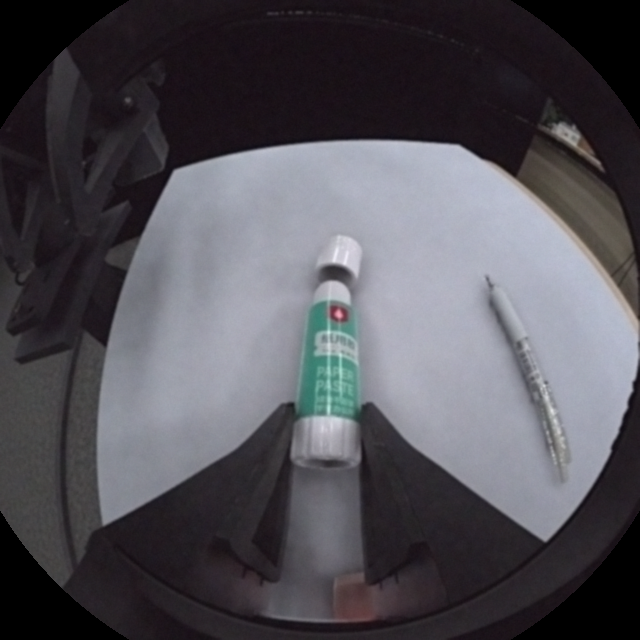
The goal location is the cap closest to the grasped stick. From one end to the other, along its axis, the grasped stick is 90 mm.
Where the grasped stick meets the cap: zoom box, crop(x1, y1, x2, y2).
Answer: crop(180, 210, 400, 430)
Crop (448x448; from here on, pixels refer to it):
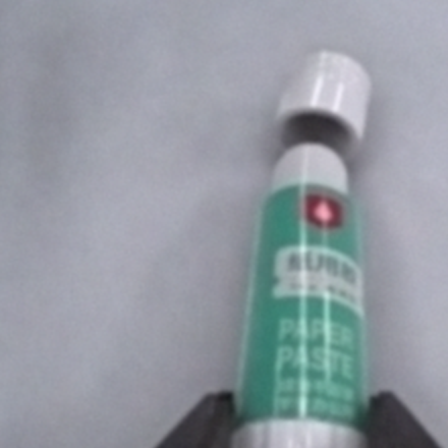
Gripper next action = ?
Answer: Swing the grasped stick's rear end 8° left and 11° away from the camera, pivoting on its leading end. Shift the grasped stick 1 mm left and 1 mm toward the camera. Then push it straight in.
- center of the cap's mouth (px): (315, 139)
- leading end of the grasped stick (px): (310, 168)
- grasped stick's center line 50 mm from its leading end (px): (304, 327)
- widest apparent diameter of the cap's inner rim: 74 px
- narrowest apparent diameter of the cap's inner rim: 49 px
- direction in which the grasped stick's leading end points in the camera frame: [0.06, -0.73, 0.68]
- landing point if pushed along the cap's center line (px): (317, 142)
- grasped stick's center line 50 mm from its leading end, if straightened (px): (267, 338)
